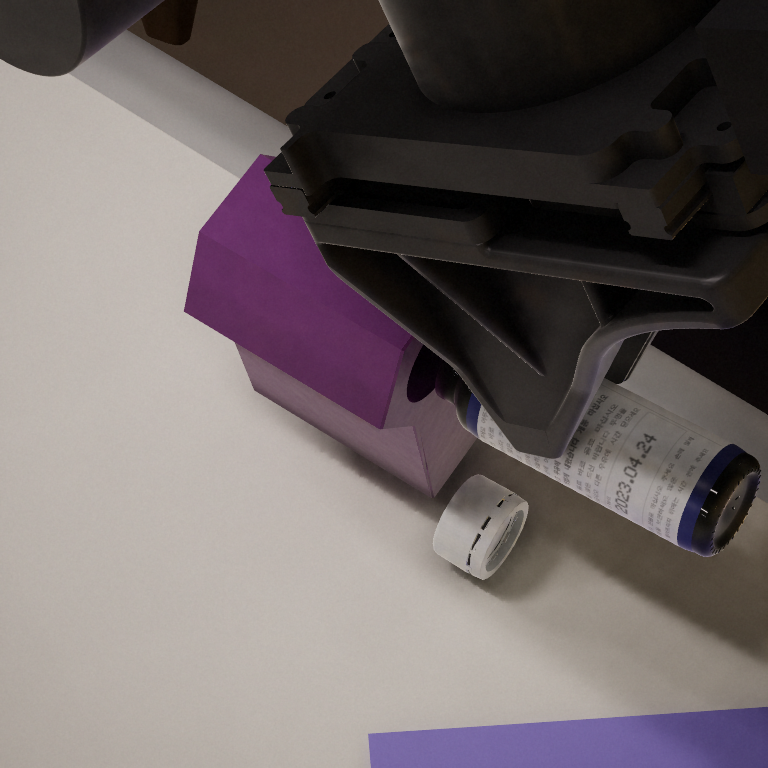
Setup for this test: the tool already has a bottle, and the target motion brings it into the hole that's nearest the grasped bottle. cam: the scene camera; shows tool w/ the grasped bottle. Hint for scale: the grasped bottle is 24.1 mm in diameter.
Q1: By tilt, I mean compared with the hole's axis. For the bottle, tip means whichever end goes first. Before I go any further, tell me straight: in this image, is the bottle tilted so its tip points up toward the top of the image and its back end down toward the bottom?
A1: No

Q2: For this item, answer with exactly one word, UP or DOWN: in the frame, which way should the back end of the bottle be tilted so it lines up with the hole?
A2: DOWN

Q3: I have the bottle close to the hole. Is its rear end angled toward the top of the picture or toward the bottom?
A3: Top

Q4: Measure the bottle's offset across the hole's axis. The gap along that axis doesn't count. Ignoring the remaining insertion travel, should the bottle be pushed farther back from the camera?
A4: No.

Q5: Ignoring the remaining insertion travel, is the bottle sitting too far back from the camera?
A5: Yes.

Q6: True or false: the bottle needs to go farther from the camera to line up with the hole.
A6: False

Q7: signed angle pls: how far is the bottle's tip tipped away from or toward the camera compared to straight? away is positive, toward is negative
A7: +6°

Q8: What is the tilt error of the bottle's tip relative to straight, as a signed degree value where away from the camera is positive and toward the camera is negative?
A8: +6°

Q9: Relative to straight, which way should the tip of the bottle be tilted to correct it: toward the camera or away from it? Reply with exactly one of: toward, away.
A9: toward

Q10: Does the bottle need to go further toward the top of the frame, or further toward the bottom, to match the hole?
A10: Further toward the top

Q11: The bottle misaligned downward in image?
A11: Yes
